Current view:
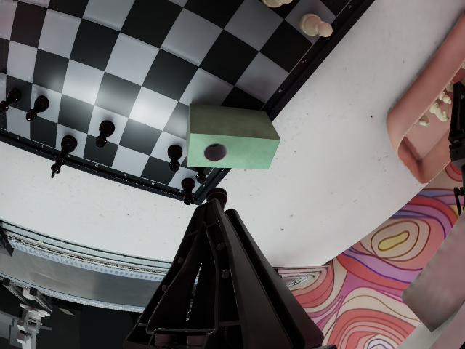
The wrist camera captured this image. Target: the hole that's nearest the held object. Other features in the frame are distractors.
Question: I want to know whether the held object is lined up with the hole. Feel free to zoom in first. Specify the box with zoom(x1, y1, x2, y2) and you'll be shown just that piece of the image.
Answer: zoom(160, 130, 260, 230)
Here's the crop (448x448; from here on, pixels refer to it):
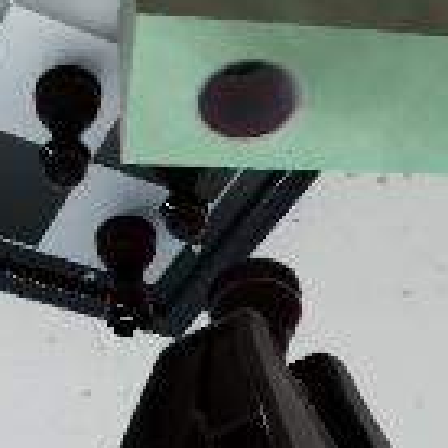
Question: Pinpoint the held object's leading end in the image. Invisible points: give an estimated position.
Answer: (251, 288)
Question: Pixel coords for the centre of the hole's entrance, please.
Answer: (247, 101)
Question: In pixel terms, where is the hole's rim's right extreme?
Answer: (296, 94)
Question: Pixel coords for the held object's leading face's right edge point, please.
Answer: (299, 280)
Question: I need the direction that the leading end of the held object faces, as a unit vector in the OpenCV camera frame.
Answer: [-0.19, -0.69, 0.70]
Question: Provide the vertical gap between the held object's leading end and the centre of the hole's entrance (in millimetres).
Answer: 24
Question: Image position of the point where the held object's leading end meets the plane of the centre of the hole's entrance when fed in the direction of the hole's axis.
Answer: (231, 156)
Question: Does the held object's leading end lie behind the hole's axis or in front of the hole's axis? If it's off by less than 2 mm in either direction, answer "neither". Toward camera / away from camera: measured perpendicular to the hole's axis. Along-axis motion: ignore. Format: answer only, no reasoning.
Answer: behind
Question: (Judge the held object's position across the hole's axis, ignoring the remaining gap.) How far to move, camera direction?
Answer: 10 mm toward the camera.
